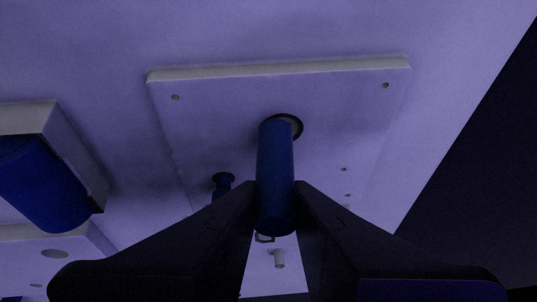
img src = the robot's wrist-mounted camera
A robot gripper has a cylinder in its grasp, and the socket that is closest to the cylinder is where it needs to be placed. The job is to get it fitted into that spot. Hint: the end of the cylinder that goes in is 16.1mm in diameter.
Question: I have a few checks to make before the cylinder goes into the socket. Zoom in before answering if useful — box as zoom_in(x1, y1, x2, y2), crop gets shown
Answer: zoom_in(180, 100, 370, 290)
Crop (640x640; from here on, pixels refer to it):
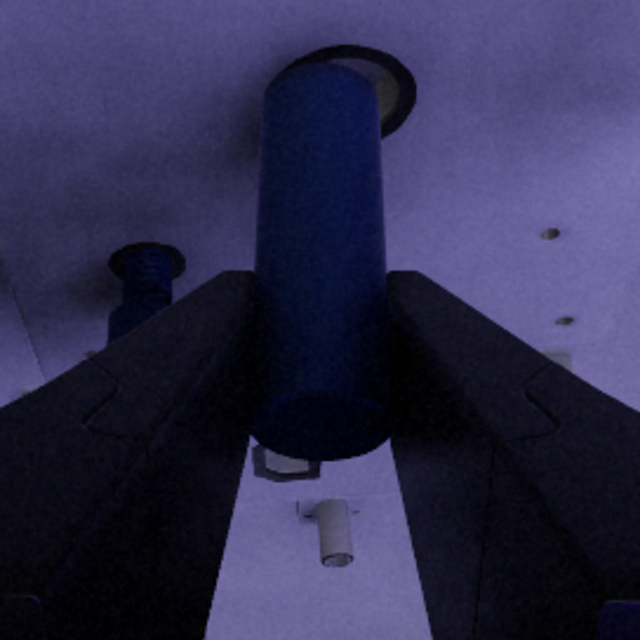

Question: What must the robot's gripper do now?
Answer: Tilt the cylinder's rear end 5° right, pivoting on its leading end. Move the cylinder 2.8 mm right and 5.4 mm farther from the camera. Then guide it straight in.
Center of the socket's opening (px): (340, 100)
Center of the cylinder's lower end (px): (320, 101)
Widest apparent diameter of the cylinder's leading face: 116 px
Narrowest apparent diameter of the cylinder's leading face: 80 px
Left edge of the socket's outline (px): (281, 108)
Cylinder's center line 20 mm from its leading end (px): (320, 216)
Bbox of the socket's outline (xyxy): [281, 58, 399, 139]
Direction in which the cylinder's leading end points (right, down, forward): [0.02, -0.76, 0.65]
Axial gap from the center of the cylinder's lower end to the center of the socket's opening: 4.7 mm
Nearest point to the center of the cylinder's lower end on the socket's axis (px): (344, 124)
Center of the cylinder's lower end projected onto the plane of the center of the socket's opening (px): (317, 77)
